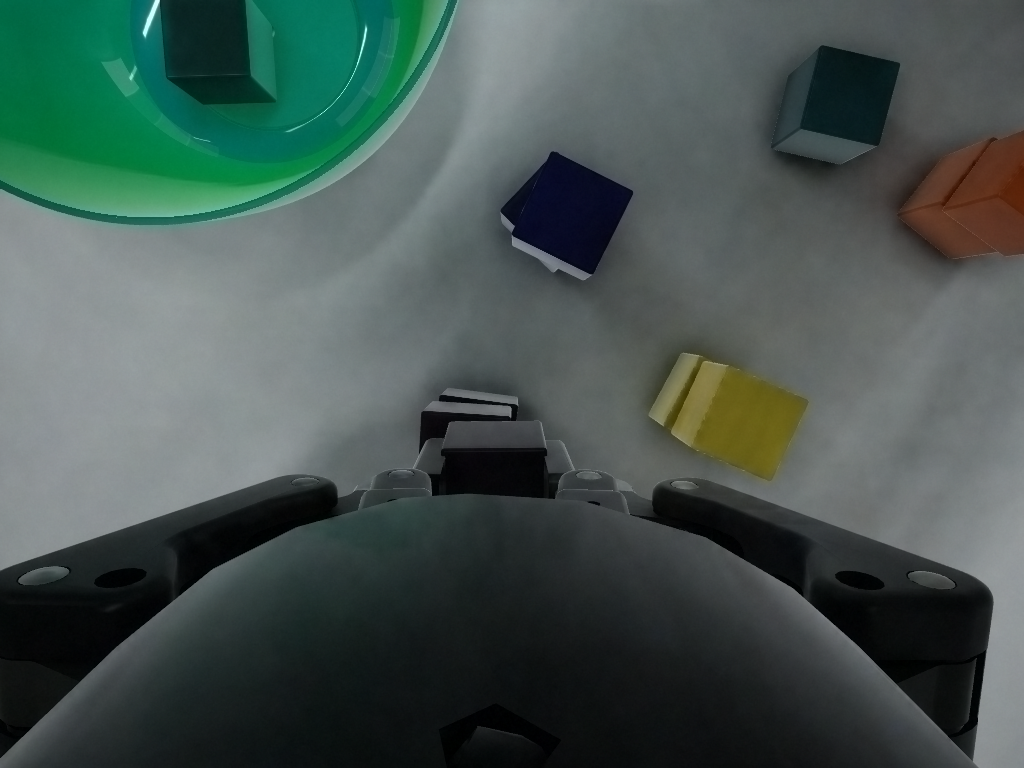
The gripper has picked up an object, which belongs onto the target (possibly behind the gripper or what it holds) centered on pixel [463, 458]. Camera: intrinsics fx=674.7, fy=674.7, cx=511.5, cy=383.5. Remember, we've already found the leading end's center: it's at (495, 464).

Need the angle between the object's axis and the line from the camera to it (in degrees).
19
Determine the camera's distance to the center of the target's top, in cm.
19.3 cm
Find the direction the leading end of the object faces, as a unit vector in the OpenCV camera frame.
[-0.02, -0.21, 0.98]
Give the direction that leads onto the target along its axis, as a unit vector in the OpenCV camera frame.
[0.00, -0.09, 1.00]
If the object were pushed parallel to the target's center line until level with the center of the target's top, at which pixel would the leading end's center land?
(495, 462)
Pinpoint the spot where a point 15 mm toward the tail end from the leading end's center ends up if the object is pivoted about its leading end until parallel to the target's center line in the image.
(493, 476)
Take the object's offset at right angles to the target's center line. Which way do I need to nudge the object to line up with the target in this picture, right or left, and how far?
Left, 9 mm
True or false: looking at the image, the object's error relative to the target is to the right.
True
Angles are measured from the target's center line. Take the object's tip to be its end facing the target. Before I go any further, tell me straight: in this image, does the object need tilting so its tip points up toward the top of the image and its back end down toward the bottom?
No
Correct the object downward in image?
No
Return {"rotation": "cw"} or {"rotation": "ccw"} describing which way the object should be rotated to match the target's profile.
{"rotation": "cw"}
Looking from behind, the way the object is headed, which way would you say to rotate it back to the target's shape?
Clockwise.
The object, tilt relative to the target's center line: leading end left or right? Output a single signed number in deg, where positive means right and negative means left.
-1
